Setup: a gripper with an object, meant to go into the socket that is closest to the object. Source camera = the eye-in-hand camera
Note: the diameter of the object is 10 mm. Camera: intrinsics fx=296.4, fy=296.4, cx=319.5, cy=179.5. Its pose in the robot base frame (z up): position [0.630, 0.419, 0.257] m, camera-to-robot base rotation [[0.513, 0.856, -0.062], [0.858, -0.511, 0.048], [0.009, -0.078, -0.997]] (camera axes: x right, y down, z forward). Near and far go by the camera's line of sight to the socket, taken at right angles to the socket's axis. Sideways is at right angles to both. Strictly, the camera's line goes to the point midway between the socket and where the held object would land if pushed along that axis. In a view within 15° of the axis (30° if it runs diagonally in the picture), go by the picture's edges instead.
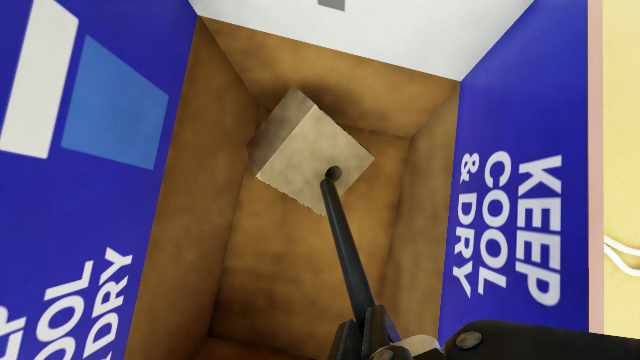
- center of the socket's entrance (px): (333, 174)
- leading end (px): (326, 182)
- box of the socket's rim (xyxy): [324, 165, 342, 182]
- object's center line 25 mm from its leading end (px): (333, 207)
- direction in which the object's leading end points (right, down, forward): [-0.16, -0.57, 0.81]
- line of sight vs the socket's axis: 37°
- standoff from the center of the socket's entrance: 7.8 mm
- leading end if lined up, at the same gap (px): (338, 179)
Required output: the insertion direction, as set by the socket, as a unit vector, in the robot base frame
[-0.64, 0.00, -0.77]
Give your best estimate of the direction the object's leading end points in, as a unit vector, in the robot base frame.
[-0.62, 0.20, -0.76]
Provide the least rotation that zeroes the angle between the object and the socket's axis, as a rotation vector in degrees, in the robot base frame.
[-9, 1, 7]
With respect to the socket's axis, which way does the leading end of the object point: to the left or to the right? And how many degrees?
11° right
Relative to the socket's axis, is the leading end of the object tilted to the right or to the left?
right
